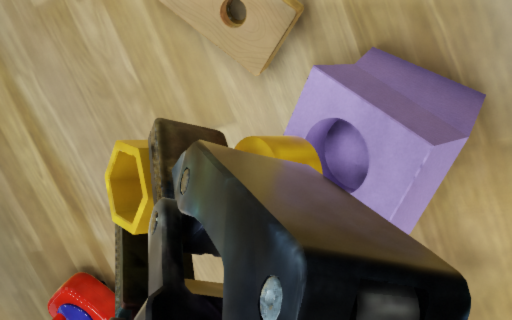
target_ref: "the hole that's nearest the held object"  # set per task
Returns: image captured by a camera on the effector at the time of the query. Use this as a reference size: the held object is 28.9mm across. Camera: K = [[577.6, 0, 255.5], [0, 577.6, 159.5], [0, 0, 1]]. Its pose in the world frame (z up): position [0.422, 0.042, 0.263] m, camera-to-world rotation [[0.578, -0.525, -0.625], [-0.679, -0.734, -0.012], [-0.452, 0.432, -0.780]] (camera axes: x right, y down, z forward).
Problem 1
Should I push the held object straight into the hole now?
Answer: Not yet. Swing the held object's tail end 7° toward the bottom of the picture and 8° nearer to the camera, pivoting on its leading end. Shift the held object 3.3 mm toward the top of the picture and 2.4 mm nearer to the camera. Then guide it straight in.
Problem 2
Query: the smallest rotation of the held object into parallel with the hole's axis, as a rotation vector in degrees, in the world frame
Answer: [10, 5, -2]
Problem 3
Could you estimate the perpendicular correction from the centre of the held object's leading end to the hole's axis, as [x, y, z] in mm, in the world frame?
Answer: [3.4, 2.0, -0.8]
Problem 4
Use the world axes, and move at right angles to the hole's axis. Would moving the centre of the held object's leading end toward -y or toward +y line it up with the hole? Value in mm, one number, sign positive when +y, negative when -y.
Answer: 2.0
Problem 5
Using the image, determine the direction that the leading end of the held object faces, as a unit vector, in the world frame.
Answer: [0.09, -0.52, -0.85]
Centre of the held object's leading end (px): [295, 175]
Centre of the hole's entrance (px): [334, 157]
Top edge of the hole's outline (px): [325, 118]
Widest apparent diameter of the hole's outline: 79 px
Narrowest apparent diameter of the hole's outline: 65 px
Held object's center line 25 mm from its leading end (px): [239, 179]
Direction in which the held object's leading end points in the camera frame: [0.79, -0.03, 0.62]
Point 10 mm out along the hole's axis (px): [319, 160]
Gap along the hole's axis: 22.6 mm
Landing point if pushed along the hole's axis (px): [331, 166]
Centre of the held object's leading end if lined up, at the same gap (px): [298, 165]
